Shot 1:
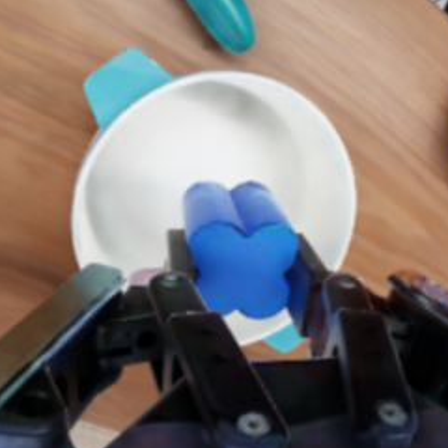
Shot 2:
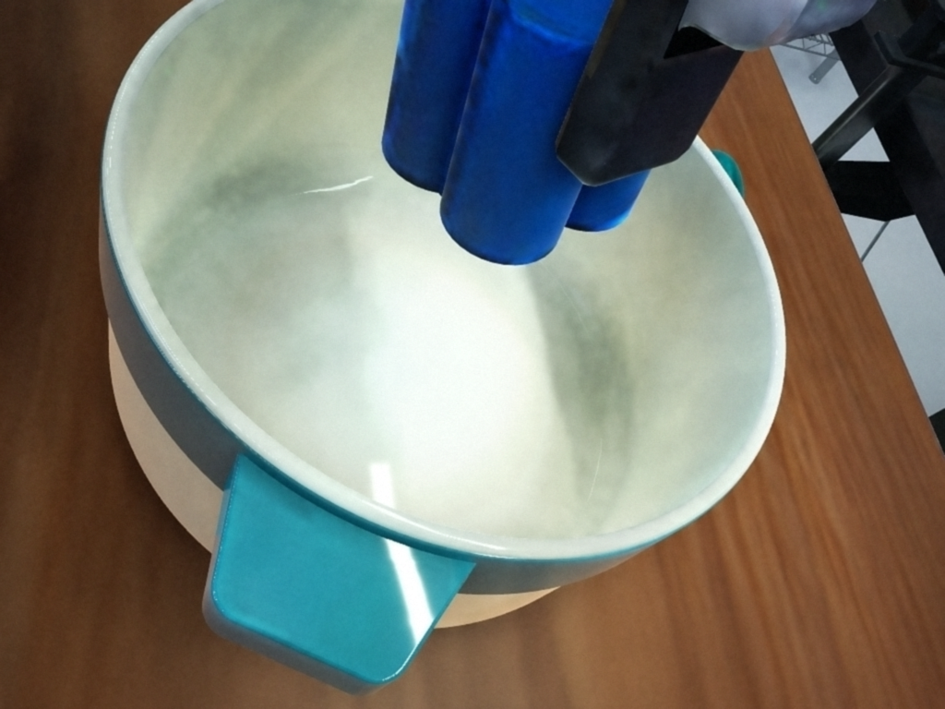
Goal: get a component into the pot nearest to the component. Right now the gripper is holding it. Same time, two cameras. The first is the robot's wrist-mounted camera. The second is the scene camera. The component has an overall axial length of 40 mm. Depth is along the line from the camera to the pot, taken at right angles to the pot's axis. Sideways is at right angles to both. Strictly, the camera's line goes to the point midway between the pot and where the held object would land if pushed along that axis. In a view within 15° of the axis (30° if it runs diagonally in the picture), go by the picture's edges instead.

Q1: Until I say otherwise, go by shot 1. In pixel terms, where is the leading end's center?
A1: (226, 223)

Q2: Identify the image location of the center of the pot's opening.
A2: (225, 224)

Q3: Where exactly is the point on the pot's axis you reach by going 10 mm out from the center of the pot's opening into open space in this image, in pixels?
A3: (232, 233)

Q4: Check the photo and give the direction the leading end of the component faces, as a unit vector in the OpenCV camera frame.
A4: [0.03, -0.43, 0.90]

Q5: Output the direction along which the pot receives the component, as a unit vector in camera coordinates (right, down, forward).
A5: [-0.12, -0.34, 0.93]

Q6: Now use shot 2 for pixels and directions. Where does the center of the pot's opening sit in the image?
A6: (488, 205)

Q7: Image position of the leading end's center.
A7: (508, 172)

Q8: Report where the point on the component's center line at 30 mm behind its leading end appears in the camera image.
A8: (560, 15)

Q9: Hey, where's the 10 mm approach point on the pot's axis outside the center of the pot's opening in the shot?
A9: (512, 166)

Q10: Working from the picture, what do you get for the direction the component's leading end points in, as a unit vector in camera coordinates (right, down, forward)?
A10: [-0.22, 0.57, 0.79]

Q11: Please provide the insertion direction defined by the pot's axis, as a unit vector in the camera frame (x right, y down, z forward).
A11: [-0.37, 0.50, 0.79]

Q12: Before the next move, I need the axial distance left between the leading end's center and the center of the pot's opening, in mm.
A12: 6 mm

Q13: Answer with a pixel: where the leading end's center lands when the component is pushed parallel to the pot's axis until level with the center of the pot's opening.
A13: (494, 194)

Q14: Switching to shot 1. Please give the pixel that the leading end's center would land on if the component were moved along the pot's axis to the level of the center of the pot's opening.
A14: (222, 219)

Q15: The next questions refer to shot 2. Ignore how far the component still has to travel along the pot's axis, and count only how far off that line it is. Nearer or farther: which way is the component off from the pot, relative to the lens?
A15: Farther

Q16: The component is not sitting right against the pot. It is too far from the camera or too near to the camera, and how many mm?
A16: Too far from the camera, by 3 mm.
